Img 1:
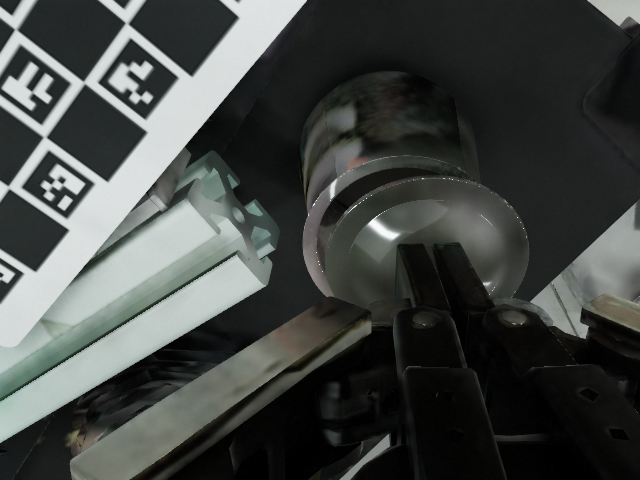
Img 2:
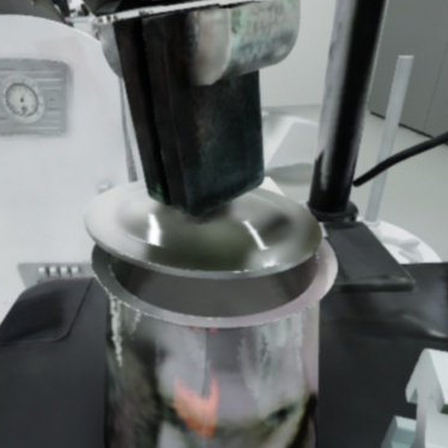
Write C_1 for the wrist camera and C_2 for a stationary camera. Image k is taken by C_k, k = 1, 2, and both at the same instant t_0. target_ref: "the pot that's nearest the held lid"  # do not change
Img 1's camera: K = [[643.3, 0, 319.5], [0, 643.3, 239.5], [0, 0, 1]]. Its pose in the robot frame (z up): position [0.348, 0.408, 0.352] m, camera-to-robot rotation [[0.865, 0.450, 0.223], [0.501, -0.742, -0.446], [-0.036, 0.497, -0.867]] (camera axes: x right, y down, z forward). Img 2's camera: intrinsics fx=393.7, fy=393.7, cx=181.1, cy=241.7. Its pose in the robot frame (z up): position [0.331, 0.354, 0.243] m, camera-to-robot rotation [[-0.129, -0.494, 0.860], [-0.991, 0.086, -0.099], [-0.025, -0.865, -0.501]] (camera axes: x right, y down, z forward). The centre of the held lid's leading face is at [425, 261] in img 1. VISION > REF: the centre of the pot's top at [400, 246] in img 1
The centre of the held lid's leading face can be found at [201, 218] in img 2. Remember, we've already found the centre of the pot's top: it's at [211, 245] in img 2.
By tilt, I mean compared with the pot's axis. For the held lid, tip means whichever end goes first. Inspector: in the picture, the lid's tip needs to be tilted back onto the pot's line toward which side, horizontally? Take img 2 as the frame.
Right

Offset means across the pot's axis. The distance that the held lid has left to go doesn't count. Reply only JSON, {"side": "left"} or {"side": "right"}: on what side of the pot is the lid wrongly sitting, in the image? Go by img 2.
{"side": "left"}

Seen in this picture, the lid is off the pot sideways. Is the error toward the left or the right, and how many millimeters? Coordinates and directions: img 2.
Toward the left, 2 mm

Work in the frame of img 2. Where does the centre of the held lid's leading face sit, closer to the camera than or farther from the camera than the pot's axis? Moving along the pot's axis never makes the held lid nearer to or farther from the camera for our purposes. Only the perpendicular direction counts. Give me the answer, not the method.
farther

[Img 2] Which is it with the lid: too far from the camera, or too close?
Too far from the camera, 7 mm.

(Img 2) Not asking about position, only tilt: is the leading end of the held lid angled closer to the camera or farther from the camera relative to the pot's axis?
closer

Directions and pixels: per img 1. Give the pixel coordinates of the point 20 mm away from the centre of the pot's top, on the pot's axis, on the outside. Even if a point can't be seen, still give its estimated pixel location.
[406, 287]

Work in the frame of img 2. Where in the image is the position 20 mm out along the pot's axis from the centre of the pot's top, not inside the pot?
[213, 161]

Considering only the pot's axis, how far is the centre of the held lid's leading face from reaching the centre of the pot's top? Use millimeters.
4 mm

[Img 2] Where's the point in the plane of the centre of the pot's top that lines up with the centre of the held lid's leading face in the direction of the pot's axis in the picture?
[201, 231]

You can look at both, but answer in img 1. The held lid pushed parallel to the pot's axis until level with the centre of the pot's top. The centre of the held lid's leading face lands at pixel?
[423, 254]
